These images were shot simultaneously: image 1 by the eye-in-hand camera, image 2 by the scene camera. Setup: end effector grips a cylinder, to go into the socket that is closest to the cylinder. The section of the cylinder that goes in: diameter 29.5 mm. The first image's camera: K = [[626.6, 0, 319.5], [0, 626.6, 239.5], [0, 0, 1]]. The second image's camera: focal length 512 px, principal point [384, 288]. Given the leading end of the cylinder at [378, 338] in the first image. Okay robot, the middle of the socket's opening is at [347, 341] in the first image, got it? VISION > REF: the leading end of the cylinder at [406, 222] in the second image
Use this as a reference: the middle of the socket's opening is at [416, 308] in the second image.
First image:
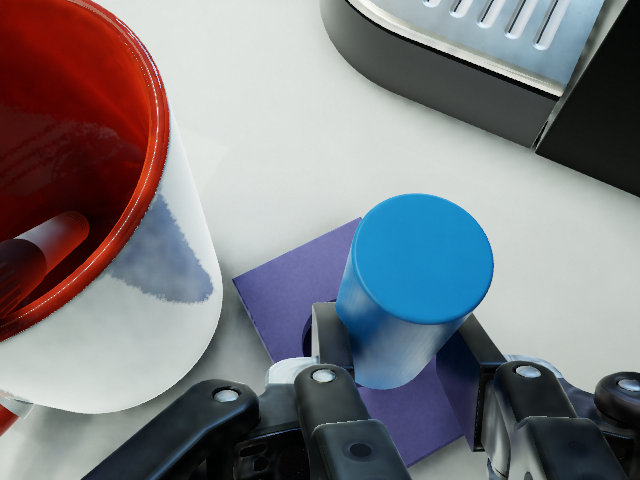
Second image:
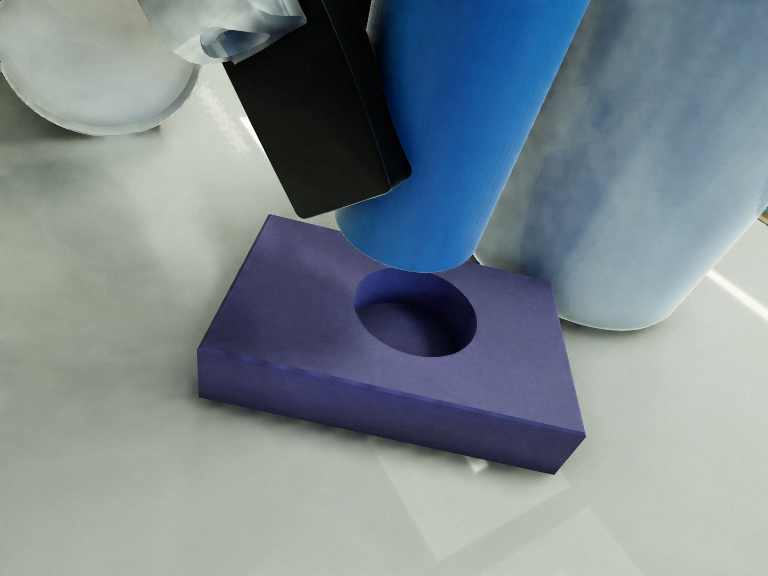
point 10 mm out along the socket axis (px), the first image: [349, 334]
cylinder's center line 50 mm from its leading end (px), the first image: [413, 272]
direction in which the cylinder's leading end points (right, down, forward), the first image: [-0.07, 0.43, 0.90]
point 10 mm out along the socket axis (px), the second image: [427, 276]
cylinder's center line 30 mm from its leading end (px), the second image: [451, 77]
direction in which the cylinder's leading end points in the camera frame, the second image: [-0.21, 0.69, 0.70]
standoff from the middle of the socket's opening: 25.4 mm
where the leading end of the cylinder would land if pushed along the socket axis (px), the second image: [380, 312]
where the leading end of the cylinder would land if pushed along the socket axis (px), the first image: [371, 357]
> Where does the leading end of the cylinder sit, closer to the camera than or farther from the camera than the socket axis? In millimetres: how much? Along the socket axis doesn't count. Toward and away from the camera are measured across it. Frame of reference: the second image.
closer, 5.3 mm
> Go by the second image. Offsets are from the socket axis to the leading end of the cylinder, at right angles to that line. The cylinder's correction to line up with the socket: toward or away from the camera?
Away
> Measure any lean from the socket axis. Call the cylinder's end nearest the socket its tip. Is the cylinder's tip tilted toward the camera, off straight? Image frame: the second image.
No.
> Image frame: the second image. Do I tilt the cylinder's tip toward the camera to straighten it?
Yes.
